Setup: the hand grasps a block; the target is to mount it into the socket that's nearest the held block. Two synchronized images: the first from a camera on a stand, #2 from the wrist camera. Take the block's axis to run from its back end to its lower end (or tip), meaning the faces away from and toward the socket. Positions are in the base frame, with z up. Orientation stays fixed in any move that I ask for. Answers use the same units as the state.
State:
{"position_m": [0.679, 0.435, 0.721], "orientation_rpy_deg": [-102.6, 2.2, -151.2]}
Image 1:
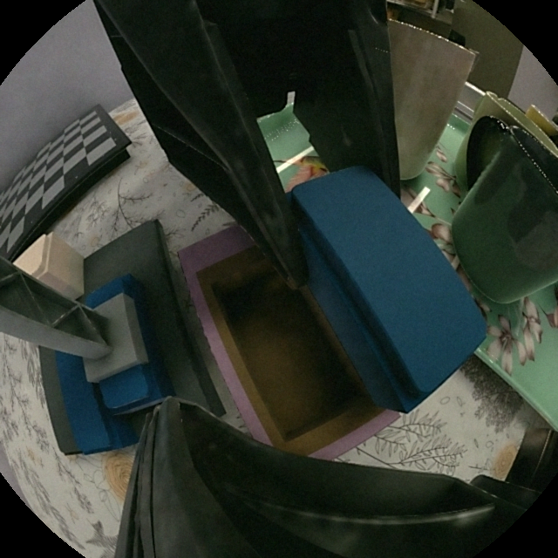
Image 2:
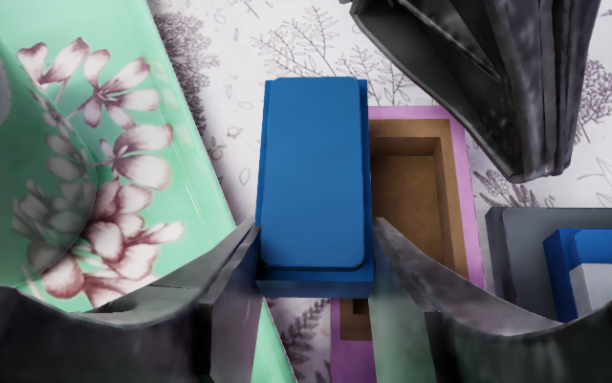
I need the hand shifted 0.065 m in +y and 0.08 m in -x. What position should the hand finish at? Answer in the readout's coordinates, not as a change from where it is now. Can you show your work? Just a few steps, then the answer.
Now at [0.679, 0.435, 0.721]
Move by [-0.080, 0.065, 0.000]
x: 0.679 - 0.080 = 0.599
y: 0.435 + 0.065 = 0.500
z: 0.721 + 0.000 = 0.721
=> [0.599, 0.500, 0.721]
